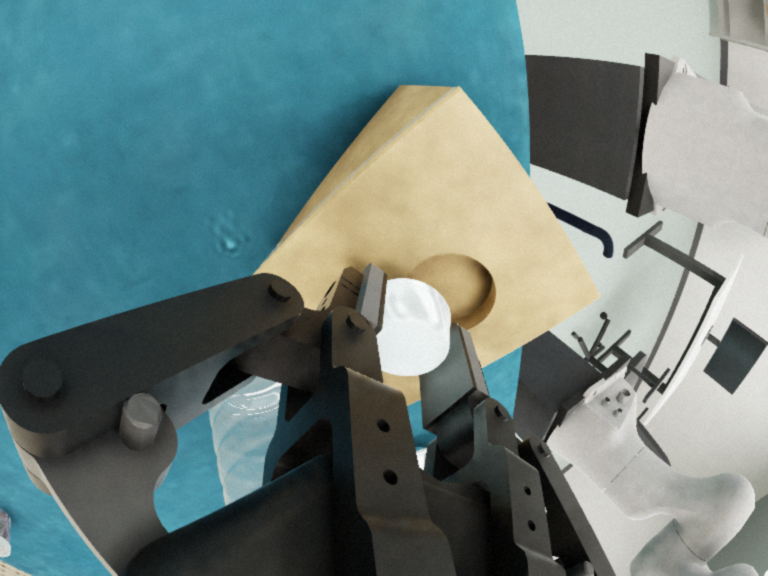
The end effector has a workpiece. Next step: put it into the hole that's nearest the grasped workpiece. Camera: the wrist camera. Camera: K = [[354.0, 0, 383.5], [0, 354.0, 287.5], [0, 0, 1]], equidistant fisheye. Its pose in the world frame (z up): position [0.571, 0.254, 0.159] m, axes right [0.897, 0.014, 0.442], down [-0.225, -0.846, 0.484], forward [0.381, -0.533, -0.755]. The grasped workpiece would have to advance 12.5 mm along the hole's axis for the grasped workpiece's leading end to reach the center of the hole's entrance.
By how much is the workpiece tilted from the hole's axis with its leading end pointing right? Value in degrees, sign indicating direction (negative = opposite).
+4
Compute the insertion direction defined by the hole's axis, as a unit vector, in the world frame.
[0.54, 0.00, -0.84]
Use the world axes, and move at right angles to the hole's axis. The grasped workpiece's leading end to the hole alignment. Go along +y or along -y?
+y
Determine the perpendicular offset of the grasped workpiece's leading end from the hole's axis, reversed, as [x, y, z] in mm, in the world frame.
[13.3, 1.0, 8.6]
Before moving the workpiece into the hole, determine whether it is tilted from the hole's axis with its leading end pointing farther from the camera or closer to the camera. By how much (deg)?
Closer, 3 deg
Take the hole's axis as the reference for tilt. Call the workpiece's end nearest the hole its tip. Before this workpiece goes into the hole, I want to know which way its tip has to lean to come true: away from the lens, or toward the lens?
Away from the lens
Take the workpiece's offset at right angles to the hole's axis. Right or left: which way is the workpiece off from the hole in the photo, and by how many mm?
Left, 15.9 mm
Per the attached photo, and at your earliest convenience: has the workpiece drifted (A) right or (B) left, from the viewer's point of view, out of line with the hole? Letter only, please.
B
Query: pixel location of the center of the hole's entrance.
(448, 296)
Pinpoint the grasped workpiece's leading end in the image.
(406, 314)
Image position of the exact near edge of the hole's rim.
(450, 253)
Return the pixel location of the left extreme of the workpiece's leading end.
(362, 311)
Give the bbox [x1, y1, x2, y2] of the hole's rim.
[401, 253, 496, 333]
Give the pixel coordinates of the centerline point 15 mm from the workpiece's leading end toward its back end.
(400, 343)
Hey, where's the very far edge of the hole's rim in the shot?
(446, 333)
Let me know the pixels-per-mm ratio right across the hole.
2.5
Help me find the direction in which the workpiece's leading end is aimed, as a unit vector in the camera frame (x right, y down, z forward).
[0.18, -0.57, 0.80]
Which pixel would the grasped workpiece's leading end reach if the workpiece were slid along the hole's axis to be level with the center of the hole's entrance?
(408, 295)
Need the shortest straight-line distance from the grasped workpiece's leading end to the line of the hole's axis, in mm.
15.9 mm
